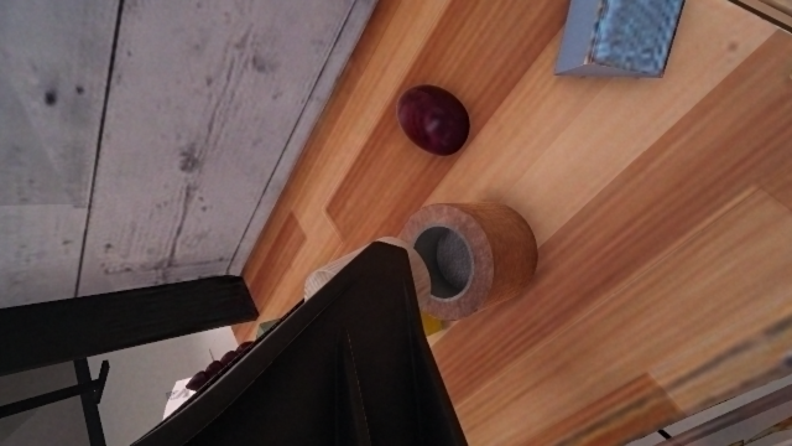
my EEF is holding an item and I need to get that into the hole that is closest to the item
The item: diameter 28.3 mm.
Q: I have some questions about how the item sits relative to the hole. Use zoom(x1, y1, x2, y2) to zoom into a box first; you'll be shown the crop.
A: zoom(330, 170, 540, 380)
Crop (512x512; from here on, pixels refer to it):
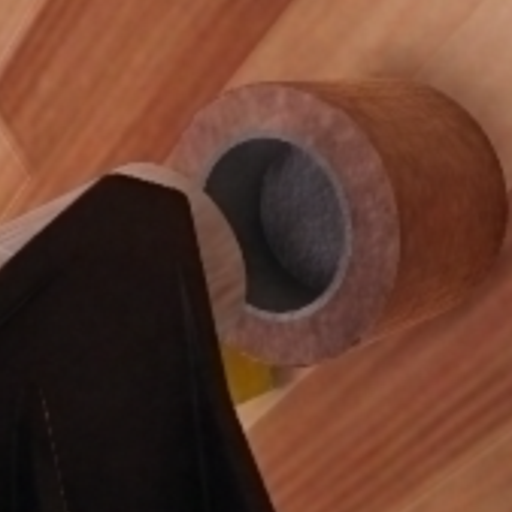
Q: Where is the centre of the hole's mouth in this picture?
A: (267, 225)
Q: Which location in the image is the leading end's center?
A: (165, 255)
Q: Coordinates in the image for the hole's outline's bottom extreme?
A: (288, 312)
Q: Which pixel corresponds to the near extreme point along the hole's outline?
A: (341, 208)
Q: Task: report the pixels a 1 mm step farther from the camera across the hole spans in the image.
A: 4.8
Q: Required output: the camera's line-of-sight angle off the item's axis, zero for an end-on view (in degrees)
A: 47.1°
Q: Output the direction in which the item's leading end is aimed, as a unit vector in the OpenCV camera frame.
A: [0.62, -0.30, 0.72]
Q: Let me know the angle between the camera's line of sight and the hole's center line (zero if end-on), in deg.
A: 37.1°
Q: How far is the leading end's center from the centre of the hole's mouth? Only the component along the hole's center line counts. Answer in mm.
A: 29.6 mm
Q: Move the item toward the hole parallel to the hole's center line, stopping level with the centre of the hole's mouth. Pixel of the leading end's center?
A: (285, 227)
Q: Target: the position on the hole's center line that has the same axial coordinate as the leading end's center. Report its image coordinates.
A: (147, 251)
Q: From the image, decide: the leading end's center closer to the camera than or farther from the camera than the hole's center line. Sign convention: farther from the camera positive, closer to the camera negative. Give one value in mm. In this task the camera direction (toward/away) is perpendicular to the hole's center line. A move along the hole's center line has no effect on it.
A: -3.4
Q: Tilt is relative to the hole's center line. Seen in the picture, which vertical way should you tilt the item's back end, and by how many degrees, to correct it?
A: Up, 14.0°
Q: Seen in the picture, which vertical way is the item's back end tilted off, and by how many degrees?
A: Down, 14.0°
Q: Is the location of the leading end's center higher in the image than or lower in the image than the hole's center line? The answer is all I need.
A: lower
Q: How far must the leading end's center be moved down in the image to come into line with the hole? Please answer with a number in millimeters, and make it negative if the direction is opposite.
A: -1.1
